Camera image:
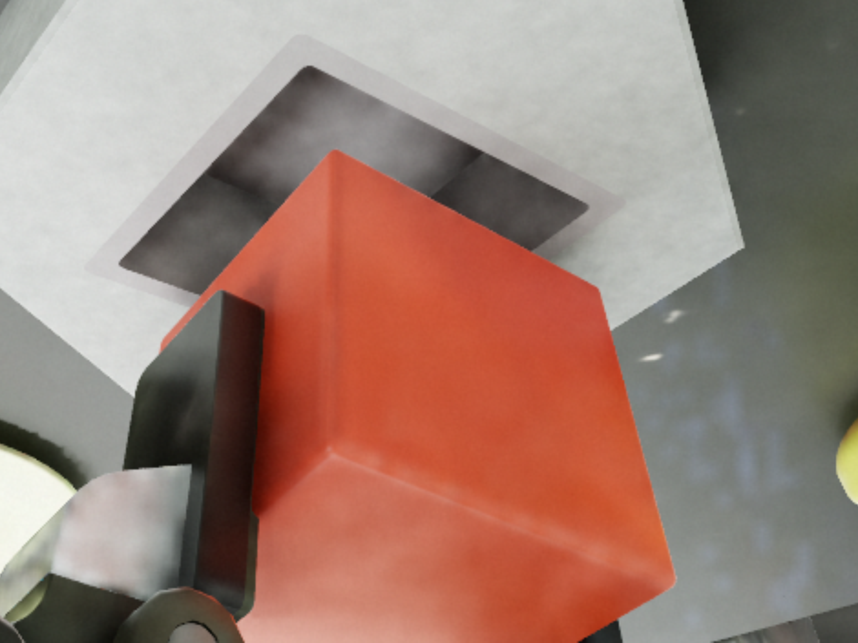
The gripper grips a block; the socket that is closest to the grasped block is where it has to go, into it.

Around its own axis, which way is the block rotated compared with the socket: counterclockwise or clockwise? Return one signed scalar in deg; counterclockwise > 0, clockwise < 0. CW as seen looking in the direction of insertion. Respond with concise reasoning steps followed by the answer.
Across its leading end, its midline runs from (239, 248) to (498, 369)
Matched to the socket, that would run from (241, 246) to (496, 371)
So it's rolled about 1° counterclockwise
Final answer: 1
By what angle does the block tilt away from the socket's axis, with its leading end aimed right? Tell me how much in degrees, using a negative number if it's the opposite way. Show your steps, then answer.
Leading end at (376, 312)
30 mm back along its center line: (382, 499)
If it were straight, that would be at (391, 515)
The difference has a component of 7.4 px left
At about 8.02 px/mm, that's 7.4 / 8.02 = 0.9 mm
Its back end leans asin(0.9 / 30) = 2° that way, so its leading end points right
Final answer: 2
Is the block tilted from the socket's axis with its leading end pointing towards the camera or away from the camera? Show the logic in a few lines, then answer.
If it were straight, the block would be seen about 57° from end-on
It's seen about 49° from end-on
Its back end leans 57 - 49 = 8° towards the camera, so its leading end points away from the camera
Final answer: Away
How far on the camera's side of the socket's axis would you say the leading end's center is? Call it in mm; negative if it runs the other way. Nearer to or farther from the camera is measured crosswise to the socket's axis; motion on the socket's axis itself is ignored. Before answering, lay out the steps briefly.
Leading end at (376, 312), socket at (350, 236)
Gap along the axis ≈ 5.4 mm
Pushed straight in, it lands at (373, 281)
Its miss has a component of 46.7 px away from the camera
Scale that way ≈ 4.06 px/mm
Offset = 46.7 / 4.06 = 11.5 mm
Final answer: -11.5
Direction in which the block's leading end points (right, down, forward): [-0.01, -0.62, 0.79]
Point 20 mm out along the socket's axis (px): (358, 361)
